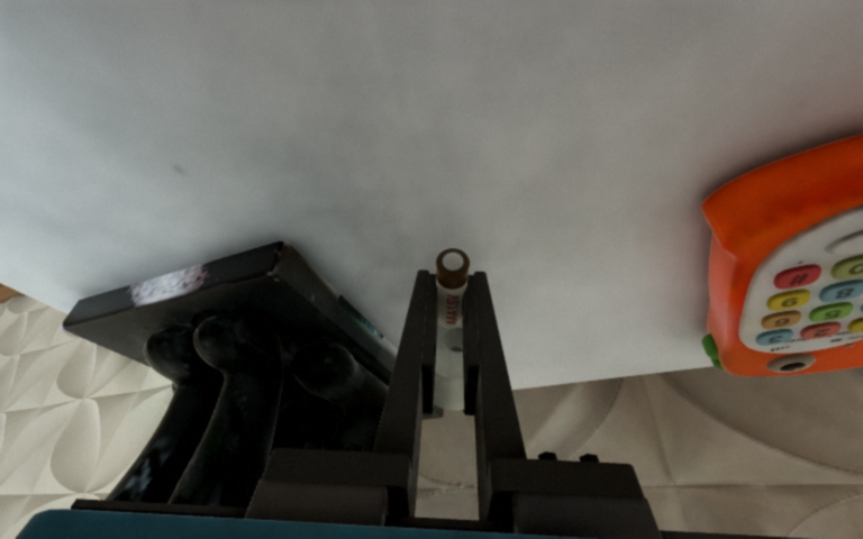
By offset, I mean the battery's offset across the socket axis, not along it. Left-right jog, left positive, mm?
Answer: -4 mm
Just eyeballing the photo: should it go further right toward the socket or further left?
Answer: It should go further right.
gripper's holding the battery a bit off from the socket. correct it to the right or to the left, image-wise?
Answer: to the right
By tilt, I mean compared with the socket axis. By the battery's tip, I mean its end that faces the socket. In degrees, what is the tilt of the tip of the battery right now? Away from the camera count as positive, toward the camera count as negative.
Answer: +9°
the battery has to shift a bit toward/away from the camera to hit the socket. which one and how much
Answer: toward, 3 mm
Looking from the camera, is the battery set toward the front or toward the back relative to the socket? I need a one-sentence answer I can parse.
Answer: It is set toward the back.
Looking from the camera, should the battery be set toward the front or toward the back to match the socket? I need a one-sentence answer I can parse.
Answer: It should be set toward the front.
